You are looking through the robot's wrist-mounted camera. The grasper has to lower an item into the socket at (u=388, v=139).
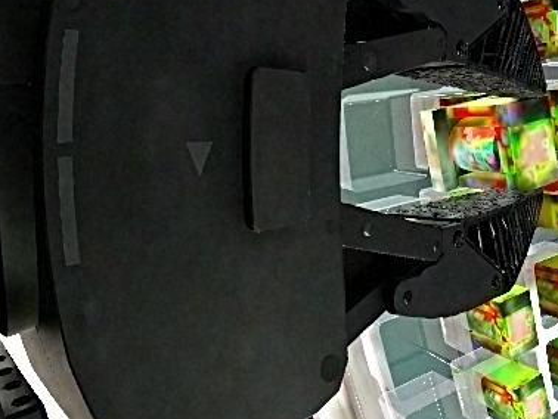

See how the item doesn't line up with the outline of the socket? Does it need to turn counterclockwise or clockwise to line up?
clockwise
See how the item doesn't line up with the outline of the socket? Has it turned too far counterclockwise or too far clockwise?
counterclockwise
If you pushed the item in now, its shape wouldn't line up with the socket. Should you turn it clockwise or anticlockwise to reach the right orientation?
Turn it clockwise.
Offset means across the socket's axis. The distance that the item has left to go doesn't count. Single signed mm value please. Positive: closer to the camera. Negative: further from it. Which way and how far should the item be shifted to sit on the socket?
22.1
